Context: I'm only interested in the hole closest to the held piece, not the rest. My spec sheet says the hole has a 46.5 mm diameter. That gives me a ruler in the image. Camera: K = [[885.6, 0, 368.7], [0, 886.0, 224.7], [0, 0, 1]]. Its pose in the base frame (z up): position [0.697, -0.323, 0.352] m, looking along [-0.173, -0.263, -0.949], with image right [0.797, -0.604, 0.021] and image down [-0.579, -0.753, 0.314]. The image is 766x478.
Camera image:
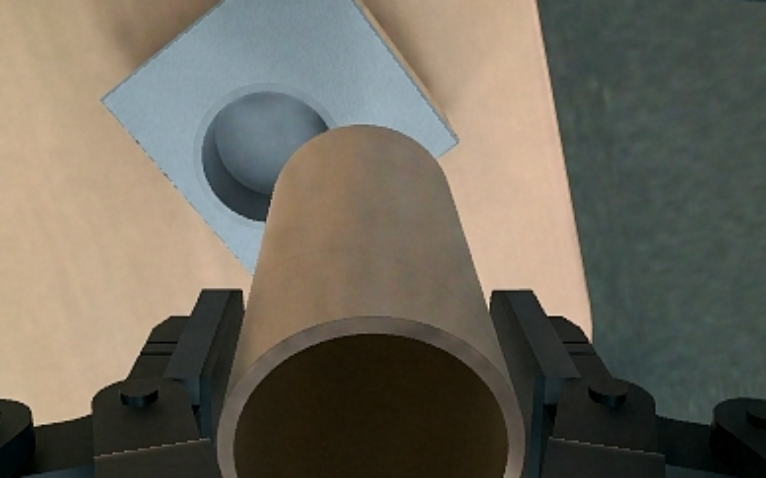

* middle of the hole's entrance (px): (269, 158)
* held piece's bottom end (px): (362, 211)
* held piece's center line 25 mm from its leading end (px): (363, 252)
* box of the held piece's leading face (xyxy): [271, 124, 451, 293]
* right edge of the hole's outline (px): (336, 158)
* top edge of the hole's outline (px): (266, 91)
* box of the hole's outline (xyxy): [202, 91, 336, 222]
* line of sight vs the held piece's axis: 21 degrees
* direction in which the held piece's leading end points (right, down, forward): [-0.02, -0.37, 0.93]
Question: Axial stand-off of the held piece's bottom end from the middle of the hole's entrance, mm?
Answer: Hard to tell from nearly end-on: roughly 79 to 111 mm. A side view would help.
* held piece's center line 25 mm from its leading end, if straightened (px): (363, 245)
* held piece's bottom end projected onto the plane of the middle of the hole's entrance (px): (358, 133)
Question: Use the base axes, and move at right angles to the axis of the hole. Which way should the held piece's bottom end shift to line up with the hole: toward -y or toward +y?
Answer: +y
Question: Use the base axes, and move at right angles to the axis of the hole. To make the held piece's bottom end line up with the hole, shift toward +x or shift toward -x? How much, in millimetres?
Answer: 30 mm -x
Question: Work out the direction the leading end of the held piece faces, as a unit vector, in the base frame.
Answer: [0.04, 0.05, -1.00]
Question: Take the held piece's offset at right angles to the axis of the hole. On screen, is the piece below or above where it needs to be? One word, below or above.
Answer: above
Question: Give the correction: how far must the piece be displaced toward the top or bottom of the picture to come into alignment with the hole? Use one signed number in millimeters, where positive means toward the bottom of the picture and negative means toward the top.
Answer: +9 mm
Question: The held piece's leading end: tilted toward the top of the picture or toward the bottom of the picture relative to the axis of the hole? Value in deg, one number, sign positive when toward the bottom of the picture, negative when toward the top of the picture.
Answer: -4
